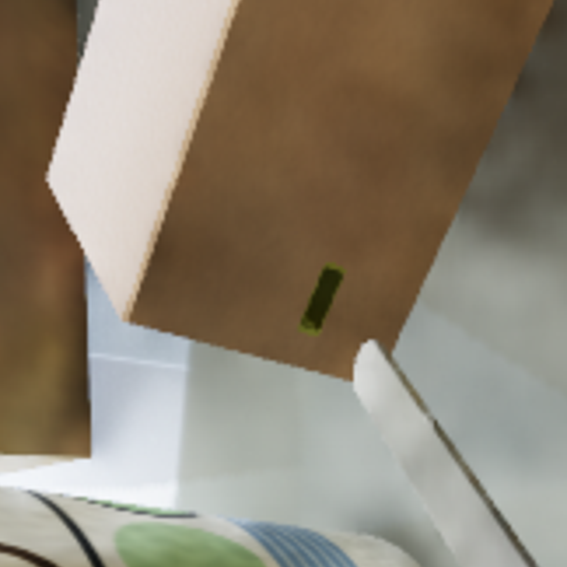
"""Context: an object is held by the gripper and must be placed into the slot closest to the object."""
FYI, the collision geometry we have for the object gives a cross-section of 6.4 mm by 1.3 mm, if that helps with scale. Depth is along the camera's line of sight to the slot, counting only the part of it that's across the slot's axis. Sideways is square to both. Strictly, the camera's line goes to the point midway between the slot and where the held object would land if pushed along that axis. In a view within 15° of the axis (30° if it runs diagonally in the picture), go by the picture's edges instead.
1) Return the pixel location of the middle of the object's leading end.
[362, 356]

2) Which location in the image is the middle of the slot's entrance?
[321, 299]

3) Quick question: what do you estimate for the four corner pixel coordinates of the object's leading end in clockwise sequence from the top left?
[364, 333], [375, 336], [359, 378], [348, 376]

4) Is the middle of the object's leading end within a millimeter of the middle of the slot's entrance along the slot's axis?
No

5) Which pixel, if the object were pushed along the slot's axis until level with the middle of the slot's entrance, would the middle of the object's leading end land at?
[340, 333]

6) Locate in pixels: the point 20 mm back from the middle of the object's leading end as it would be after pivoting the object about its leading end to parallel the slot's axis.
[443, 445]

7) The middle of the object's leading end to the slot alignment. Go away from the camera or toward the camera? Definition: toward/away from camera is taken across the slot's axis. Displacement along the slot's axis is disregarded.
Toward

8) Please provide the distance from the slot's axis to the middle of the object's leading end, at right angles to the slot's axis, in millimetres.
4.9
